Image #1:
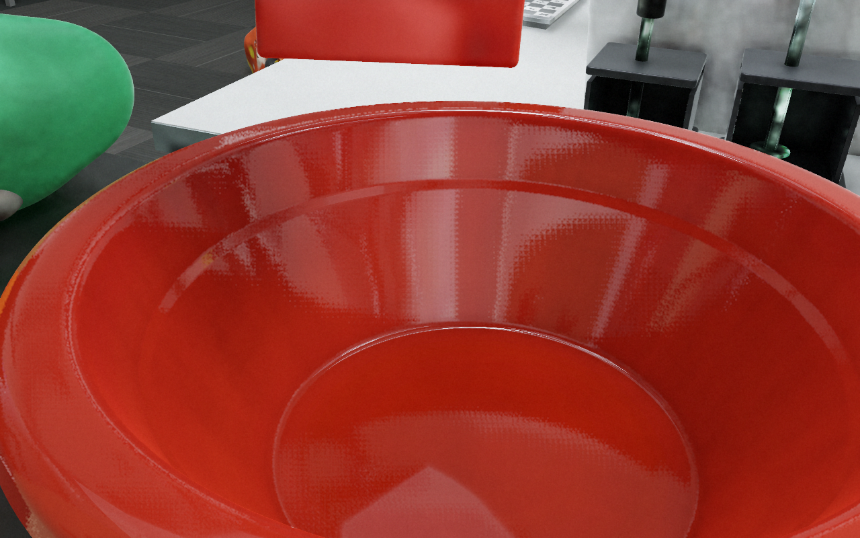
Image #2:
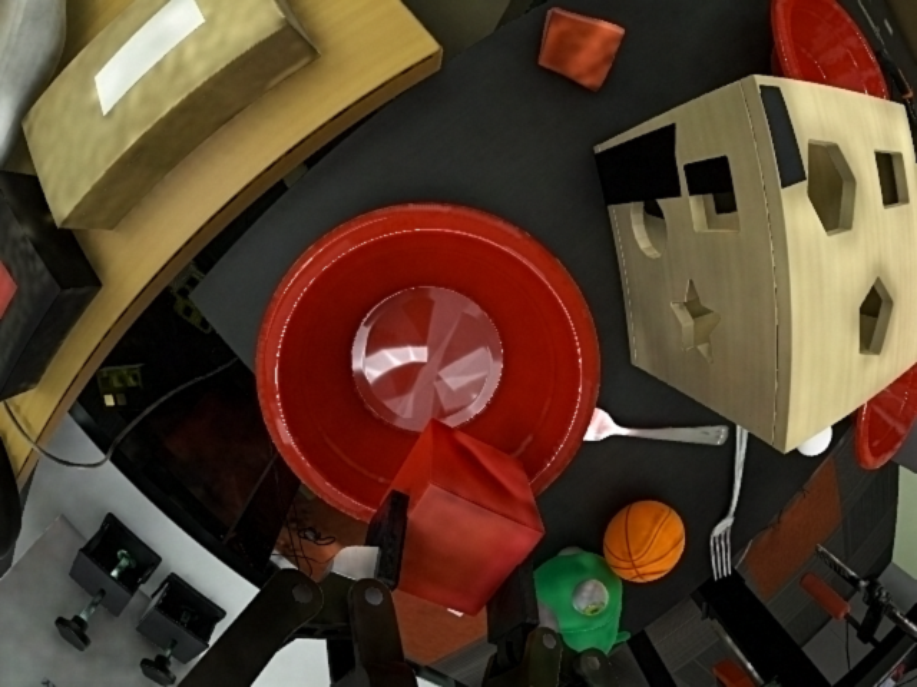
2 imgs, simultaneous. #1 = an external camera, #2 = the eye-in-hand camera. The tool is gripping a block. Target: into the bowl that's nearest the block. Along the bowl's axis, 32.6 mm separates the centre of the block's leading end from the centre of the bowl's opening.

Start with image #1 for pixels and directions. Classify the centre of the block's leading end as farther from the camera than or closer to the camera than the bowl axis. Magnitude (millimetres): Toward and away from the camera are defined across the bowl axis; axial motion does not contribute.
26 mm farther
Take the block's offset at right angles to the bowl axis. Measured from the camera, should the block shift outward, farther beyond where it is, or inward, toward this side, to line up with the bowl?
Inward
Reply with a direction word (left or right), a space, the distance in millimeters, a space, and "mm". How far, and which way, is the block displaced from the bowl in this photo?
left 19 mm
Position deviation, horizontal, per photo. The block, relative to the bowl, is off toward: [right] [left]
Left
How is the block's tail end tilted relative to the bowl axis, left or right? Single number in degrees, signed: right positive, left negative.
-0.8
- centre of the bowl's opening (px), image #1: (496, 241)
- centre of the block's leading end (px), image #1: (404, 30)
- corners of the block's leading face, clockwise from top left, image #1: (255, 59), (319, 1), (521, 7), (518, 69)
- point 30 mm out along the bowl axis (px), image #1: (507, 85)
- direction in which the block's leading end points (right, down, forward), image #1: [0.00, 0.86, 0.51]
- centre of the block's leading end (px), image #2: (450, 482)
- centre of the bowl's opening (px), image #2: (431, 391)
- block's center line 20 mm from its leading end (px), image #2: (455, 508)
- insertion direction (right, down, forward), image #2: [-0.10, -0.22, 0.97]
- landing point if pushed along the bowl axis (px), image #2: (444, 449)
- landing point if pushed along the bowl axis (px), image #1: (404, 182)
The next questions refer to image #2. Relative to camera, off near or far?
Far
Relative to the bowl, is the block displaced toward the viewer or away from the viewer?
Away from the viewer
